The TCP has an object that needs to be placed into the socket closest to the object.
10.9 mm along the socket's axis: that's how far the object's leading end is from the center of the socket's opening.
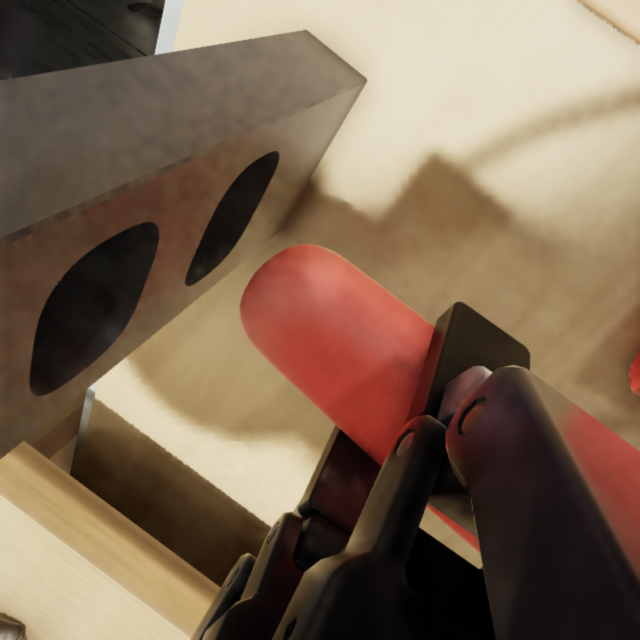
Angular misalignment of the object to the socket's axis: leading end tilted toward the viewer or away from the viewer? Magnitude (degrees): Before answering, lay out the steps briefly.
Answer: If it were straight, the object would be seen about 81° from end-on
It's seen about 80° from end-on
Its rear end leans 81 - 80 = 1° toward the viewer, so its leading end points away from the viewer
Answer: 1 degree away
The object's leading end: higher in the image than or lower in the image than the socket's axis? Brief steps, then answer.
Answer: Leading end at [258, 271], socket at [231, 222]
Gap along the axis ≈ 10.9 mm
Pushed straight in, it lands at [225, 244]
Its miss has a component of 20.9 px toward the bottom of the picture
Scale that way ≈ 4.11 px/mm
Offset = 20.9 / 4.11 = 5.1 mm
Answer: Lower
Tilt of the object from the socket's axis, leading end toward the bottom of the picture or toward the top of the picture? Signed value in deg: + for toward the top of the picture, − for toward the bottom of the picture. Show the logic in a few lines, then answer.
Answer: Leading end at [258, 271]
30 mm back along its center line: [348, 349]
If it were straight, that would be at [351, 346]
The difference has a component of 4.0 px toward the bottom of the picture
At about 3.97 px/mm, that's 4.0 / 3.97 = 1.0 mm
Its rear end leans asin(1.0 / 30) = 2° that way, so its leading end points toward the top of the picture
Answer: 2
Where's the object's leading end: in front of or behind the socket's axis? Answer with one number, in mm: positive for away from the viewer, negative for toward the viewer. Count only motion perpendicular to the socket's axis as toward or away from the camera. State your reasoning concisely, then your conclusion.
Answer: Leading end at [258, 271], socket at [231, 222]
Gap along the axis ≈ 10.9 mm
Pushed straight in, it lands at [225, 244]
Its miss has a component of 8.8 px away from the viewer
Scale that way ≈ 1.04 px/mm
Offset = 8.8 / 1.04 = 8.5 mm
Answer: 8.5
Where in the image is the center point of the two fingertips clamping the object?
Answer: [427, 380]
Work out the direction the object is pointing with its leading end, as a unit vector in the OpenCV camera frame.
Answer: [-0.76, -0.65, 0.02]
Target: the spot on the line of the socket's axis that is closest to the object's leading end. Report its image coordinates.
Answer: [267, 252]
